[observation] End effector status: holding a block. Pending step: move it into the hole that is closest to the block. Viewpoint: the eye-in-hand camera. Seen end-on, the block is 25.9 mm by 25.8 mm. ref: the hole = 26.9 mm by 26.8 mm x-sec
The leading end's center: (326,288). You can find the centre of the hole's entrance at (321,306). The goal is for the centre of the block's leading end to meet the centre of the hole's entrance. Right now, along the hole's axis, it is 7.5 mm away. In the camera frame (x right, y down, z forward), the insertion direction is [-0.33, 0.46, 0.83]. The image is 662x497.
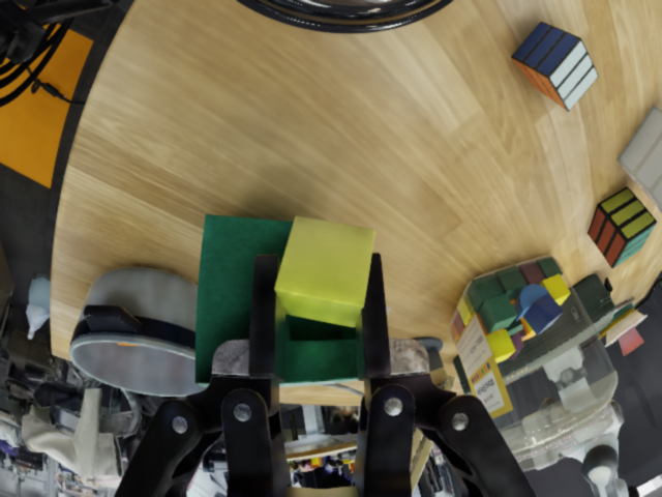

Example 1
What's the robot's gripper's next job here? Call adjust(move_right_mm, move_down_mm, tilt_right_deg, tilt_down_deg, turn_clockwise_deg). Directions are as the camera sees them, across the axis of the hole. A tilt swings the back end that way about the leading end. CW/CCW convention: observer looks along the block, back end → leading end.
adjust(0.6, 4.6, 18, -1, -17)
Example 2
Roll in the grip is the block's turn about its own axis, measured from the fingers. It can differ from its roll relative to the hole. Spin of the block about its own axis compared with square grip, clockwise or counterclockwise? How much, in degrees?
clockwise, 12 degrees
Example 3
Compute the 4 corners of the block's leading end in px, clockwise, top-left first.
(300,252), (365,264), (355,328), (284,314)
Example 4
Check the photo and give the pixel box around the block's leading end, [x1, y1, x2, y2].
[284, 252, 365, 328]
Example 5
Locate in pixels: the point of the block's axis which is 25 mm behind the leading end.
(327,259)
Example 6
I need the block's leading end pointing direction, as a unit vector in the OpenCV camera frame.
[-0.02, 0.46, 0.89]
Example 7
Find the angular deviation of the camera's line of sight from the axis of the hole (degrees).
25 degrees
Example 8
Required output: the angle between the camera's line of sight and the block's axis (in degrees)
20 degrees
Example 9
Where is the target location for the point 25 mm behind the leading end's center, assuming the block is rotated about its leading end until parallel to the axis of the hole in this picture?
(352,260)
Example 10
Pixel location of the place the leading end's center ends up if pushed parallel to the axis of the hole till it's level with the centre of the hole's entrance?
(320,295)
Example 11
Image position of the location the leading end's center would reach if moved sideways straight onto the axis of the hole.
(328,300)
